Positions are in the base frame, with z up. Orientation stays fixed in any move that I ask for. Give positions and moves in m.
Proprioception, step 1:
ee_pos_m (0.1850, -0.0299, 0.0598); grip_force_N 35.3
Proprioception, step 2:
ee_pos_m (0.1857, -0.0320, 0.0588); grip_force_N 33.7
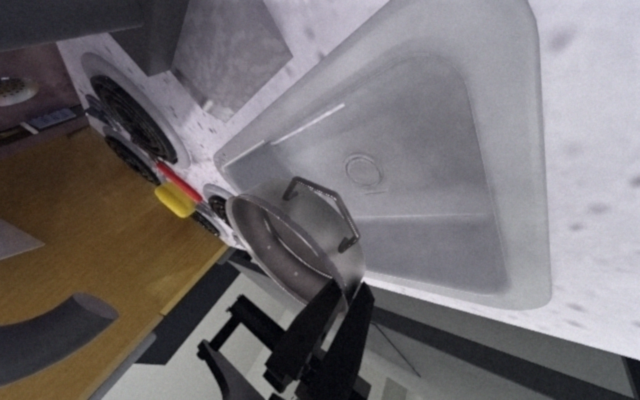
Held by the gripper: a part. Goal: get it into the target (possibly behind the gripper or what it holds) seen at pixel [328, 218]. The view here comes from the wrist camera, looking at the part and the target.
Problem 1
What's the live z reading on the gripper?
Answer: 0.0588 m

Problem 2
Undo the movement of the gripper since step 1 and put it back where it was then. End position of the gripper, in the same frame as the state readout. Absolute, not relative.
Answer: (0.1850, -0.0299, 0.0598)

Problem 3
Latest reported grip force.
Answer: 33.7 N
